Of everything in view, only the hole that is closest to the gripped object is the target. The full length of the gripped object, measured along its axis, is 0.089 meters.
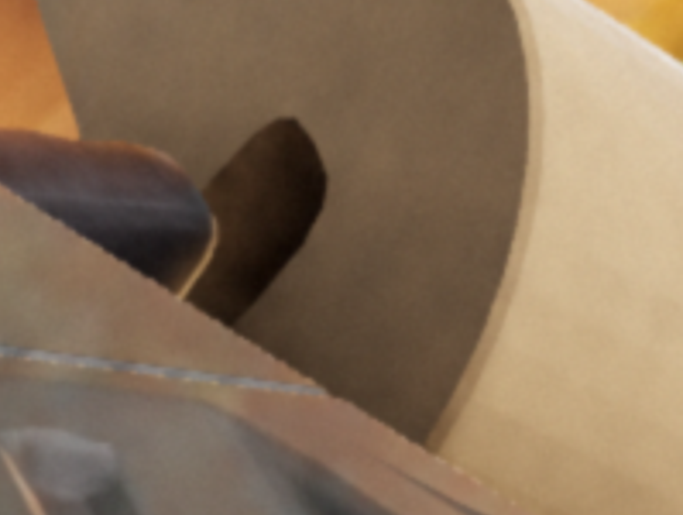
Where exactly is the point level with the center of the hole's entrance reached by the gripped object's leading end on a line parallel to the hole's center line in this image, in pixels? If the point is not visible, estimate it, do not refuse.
[199, 275]
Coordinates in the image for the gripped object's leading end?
[169, 260]
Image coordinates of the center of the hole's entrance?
[231, 239]
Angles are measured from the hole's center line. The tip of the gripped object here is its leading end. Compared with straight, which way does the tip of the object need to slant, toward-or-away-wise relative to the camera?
Toward the camera
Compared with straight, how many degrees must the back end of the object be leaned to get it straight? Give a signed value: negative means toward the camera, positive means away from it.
+21°
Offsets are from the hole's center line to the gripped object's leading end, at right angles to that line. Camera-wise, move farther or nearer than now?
Nearer
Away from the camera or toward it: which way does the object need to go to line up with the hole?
toward
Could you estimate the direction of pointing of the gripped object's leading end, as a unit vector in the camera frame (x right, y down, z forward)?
[0.68, 0.18, 0.71]
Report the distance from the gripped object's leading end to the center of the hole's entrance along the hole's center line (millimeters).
2.5 mm
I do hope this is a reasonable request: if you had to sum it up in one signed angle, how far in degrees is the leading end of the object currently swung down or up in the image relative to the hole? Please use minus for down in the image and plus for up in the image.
+14°
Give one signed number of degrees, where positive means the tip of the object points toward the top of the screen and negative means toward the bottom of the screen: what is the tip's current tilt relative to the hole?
14
